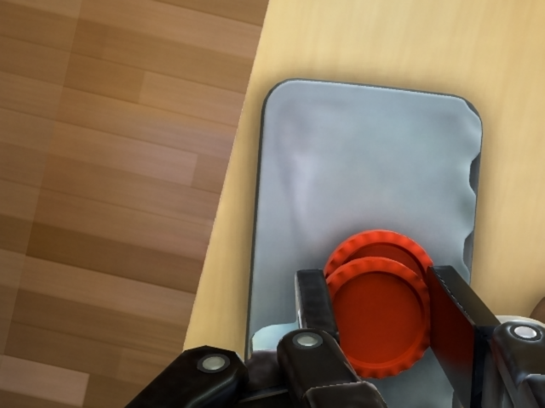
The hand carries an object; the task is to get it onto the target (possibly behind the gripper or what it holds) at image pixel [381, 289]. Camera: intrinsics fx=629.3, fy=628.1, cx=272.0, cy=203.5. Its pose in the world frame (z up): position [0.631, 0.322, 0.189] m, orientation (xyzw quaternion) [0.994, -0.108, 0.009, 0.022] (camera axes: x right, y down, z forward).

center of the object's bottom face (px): (372, 314)
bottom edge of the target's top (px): (381, 346)
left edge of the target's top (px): (323, 289)
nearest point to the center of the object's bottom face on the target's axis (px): (383, 290)
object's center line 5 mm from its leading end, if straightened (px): (375, 318)
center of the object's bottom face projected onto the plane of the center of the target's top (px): (370, 312)

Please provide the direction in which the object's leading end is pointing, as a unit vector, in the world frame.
[0.01, 0.02, -1.00]

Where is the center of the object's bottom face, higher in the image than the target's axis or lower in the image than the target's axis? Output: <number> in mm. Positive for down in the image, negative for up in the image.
6.5

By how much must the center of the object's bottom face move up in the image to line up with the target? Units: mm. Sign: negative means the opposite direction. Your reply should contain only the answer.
6.5

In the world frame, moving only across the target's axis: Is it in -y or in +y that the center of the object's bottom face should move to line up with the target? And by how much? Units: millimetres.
+y, 5.7 mm

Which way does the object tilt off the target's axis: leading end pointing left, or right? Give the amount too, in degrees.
right, 0.1 deg

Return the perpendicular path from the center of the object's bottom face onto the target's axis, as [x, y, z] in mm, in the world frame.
[4.3, 5.7, 0.0]
